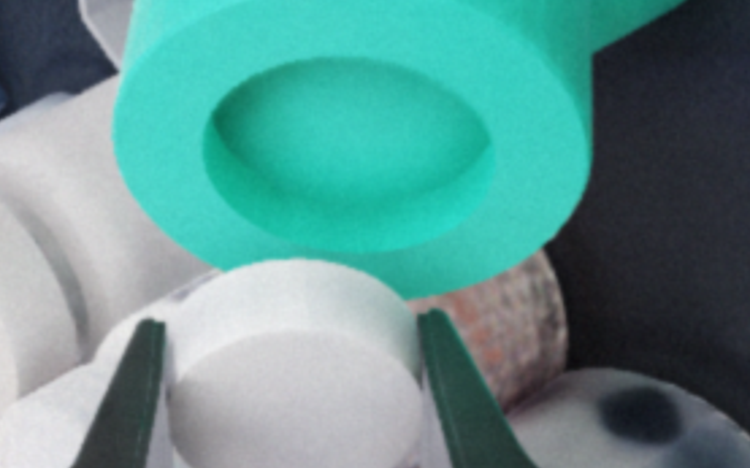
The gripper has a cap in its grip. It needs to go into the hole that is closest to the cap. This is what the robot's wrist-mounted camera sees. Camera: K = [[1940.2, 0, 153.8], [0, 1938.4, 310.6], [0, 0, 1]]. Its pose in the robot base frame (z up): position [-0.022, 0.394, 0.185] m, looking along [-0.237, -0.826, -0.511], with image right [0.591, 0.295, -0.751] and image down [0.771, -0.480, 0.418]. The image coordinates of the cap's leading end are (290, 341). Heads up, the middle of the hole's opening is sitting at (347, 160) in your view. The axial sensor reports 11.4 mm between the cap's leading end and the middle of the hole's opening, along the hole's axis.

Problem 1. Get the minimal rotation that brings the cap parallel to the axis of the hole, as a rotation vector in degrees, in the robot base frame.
[7, -4, -6]

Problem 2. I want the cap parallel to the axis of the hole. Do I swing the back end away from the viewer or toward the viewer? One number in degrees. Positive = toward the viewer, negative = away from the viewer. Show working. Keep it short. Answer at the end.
Leading end at (290, 341)
10 mm back along its center line: (293, 413)
If it were straight, that would be at (281, 420)
The difference has a component of 7.2 px toward the viewer
At about 5.45 px/mm, that's 7.2 / 5.45 = 1.3 mm
Its back end leans asin(1.3 / 10) = 7° that way, so its leading end points away from the viewer
=> -7

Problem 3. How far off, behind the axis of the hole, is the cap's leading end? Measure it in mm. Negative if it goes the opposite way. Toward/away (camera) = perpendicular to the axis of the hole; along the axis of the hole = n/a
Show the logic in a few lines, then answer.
Leading end at (290, 341), hole at (347, 160)
Gap along the axis ≈ 11.4 mm
Pushed straight in, it lands at (299, 256)
Its miss has a component of 100.1 px away from the viewer
Scale that way ≈ 6.1 px/mm
Offset = 100.1 / 6.1 = 16.4 mm
=> 16.4

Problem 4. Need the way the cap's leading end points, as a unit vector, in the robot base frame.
[-0.71, -0.23, -0.67]

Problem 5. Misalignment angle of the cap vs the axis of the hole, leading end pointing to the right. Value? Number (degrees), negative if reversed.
-7

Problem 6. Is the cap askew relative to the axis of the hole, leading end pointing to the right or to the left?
left

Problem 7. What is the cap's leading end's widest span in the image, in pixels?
256

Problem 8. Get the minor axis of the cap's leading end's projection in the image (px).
176

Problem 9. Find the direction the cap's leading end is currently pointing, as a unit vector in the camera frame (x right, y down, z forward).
[0.01, -0.72, 0.70]

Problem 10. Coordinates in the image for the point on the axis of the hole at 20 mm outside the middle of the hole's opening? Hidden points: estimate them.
(332, 317)

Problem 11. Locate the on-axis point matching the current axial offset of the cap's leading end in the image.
(338, 247)

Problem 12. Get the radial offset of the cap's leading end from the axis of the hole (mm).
16.9
